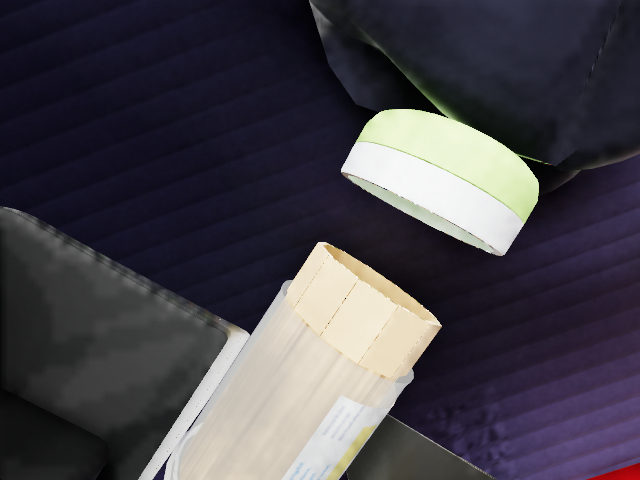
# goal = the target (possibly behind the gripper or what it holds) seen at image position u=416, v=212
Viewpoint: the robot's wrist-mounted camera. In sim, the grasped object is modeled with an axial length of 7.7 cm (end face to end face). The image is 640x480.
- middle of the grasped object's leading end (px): (377, 280)
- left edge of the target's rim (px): (348, 177)
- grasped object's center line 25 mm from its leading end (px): (328, 352)
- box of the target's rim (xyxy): [347, 176, 493, 251]
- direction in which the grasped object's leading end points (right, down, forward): [0.54, -0.83, -0.11]
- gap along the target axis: 20.9 mm
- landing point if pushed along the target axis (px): (416, 213)
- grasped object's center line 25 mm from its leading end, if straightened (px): (334, 354)
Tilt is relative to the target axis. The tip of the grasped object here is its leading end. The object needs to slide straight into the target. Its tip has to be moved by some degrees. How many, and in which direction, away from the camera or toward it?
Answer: 3.0 degrees, toward the camera.
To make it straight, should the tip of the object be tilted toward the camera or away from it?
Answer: The tip should be tilted 3.0° toward the camera.
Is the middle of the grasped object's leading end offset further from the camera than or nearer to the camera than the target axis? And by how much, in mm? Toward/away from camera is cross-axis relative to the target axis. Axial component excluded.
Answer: Hard to tell from this view: somewhere between 1.0 mm nearer and 14.0 mm further. A closer look or another angle would help.
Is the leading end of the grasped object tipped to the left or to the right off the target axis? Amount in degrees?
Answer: 4.1° right
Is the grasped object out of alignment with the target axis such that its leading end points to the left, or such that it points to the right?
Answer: right
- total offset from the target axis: 2.1 mm
